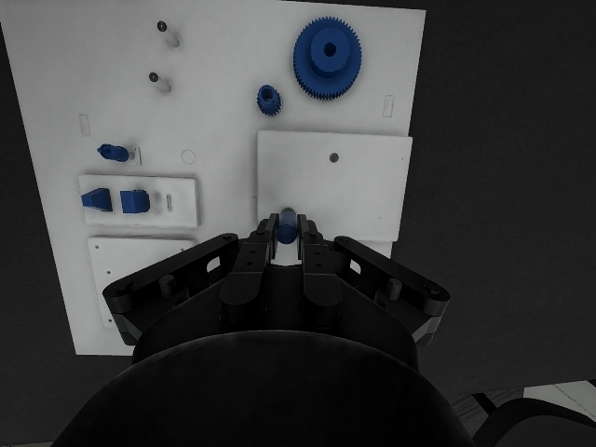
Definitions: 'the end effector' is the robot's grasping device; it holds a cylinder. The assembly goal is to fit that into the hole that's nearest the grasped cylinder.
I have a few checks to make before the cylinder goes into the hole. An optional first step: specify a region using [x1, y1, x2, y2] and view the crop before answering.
[240, 160, 340, 260]
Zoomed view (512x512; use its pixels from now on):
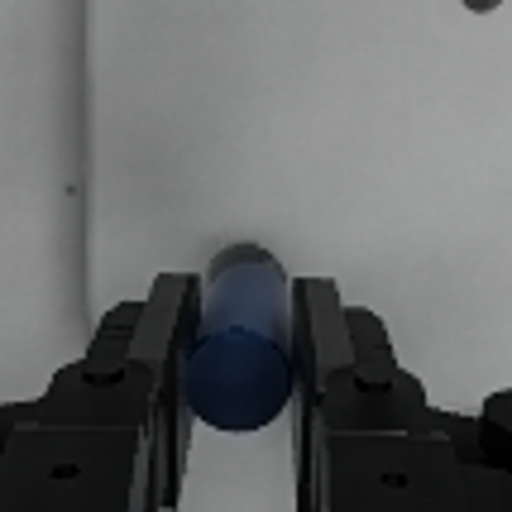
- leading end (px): (250, 301)
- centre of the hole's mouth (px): (244, 285)
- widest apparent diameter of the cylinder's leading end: 82 px
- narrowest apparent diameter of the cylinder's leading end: 80 px
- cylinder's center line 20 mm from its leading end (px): (246, 328)
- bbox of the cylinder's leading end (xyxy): [209, 261, 291, 341]
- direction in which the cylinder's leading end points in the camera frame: [-0.01, -0.26, 0.97]

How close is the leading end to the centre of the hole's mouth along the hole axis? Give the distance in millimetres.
Unclear from nearly end-on: roughly 0 to 14 mm. A look from the side would settle it.
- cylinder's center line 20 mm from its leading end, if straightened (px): (247, 321)
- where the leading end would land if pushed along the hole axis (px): (251, 295)
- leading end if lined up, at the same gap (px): (243, 292)

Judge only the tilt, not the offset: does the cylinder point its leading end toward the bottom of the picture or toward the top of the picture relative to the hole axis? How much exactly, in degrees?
3.4 deg up

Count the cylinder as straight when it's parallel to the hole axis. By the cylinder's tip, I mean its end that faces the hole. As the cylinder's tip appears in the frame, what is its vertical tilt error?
Tip tilted up

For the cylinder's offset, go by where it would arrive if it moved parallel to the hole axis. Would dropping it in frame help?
No

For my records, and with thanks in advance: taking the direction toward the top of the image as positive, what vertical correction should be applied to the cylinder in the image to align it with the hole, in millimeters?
+1.9 mm
